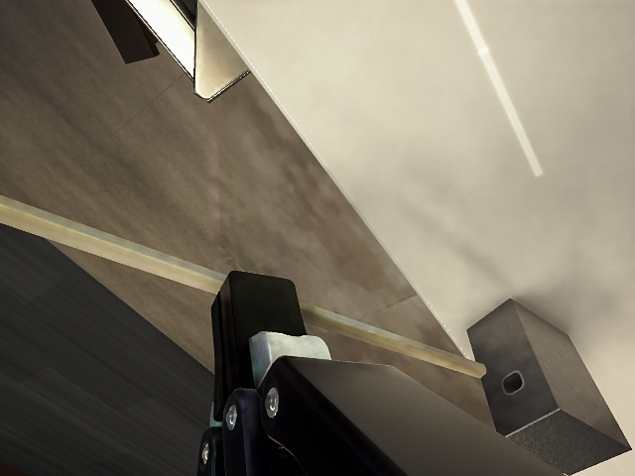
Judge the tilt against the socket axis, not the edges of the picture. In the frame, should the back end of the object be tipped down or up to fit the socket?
up
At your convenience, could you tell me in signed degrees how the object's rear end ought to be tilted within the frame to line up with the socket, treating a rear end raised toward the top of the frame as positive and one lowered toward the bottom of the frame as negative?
+8°
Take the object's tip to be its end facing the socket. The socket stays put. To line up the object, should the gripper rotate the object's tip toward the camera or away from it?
Rotate the tip 2° toward the camera.
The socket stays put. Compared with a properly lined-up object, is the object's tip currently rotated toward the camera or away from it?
The tip is rotated 2° away from the camera.
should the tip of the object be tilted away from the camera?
no
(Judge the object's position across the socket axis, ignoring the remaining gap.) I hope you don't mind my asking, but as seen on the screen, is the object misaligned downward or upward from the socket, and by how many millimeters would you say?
Downward, 1.9 mm
